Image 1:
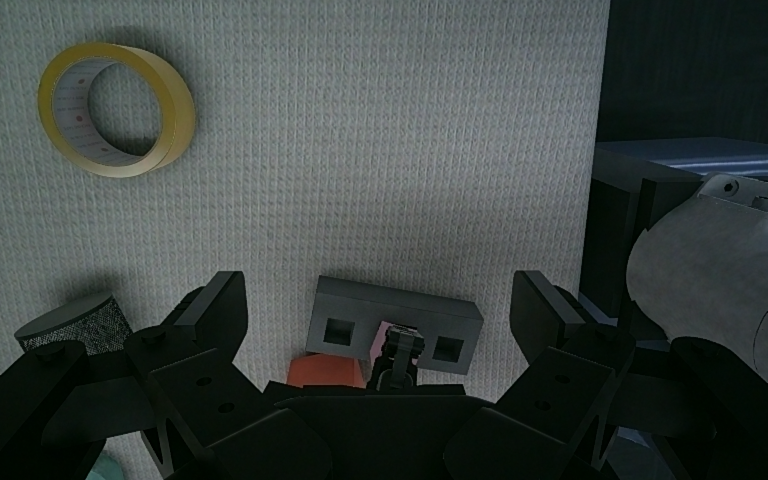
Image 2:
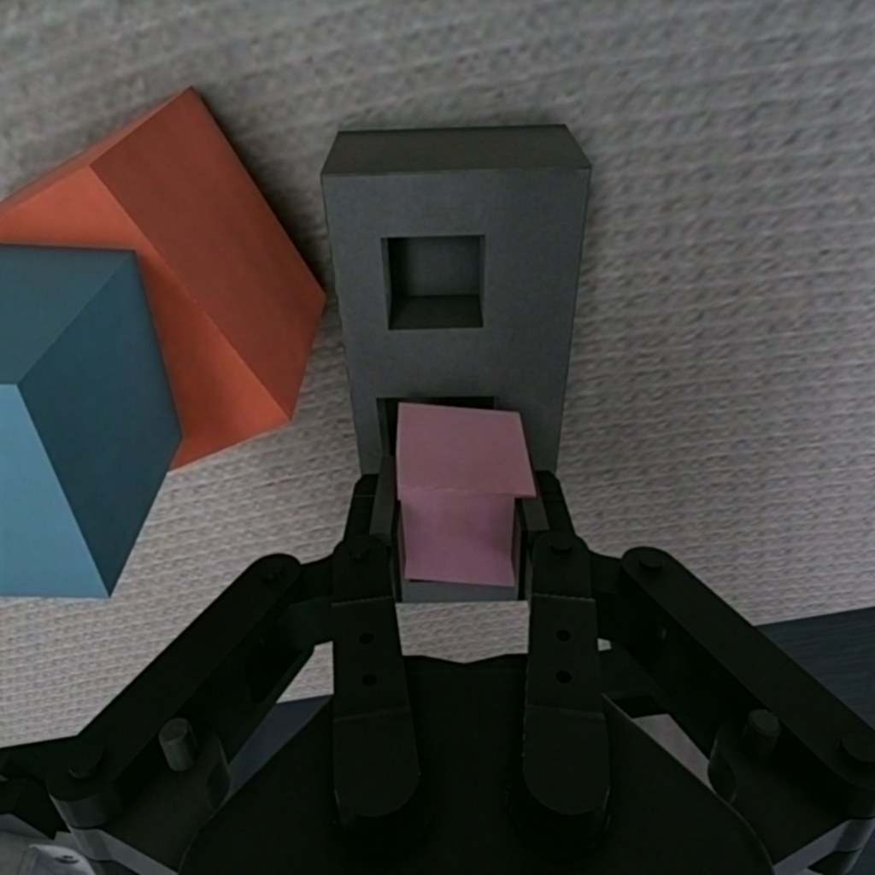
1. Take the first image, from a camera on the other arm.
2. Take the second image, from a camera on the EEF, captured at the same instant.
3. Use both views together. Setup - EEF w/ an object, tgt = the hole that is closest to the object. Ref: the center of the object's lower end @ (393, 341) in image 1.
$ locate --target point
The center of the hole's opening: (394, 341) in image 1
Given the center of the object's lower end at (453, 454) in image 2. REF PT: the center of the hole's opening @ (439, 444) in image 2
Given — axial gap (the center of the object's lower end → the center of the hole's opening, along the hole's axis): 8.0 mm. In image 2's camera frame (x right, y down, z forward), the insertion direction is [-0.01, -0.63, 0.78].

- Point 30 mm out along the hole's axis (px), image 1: (397, 358)
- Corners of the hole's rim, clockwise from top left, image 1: (379, 321), (417, 327), (408, 360), (371, 354)
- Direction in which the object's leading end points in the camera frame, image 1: [-0.05, -0.32, 0.95]
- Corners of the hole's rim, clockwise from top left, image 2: (375, 397), (500, 394), (496, 486), (385, 489)
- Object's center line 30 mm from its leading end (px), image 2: (456, 525)
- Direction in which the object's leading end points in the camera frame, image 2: [0.00, -0.62, 0.79]
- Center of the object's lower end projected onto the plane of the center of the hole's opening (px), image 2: (453, 437)
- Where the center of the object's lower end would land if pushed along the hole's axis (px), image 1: (392, 336)
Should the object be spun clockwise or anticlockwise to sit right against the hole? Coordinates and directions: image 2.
anticlockwise
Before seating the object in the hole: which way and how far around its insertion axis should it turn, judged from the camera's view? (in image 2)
counterclockwise 6.6°
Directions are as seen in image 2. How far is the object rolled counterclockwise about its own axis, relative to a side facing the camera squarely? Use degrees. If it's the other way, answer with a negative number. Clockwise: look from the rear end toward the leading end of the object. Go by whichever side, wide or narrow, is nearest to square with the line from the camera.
-7.5
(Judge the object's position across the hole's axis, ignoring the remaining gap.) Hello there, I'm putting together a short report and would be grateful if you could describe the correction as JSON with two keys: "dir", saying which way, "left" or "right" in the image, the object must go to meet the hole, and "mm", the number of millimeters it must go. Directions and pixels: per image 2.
{"dir": "left", "mm": 4.3}
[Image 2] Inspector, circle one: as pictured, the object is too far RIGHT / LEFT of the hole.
Right
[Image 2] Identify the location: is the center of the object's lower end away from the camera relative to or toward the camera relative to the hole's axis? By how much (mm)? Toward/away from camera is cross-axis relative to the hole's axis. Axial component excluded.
Toward, 2.7 mm
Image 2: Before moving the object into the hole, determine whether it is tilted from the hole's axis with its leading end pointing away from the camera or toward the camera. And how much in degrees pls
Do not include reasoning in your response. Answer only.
Away, 0.9°
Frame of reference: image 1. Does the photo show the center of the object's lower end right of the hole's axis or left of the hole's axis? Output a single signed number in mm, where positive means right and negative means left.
-1.1
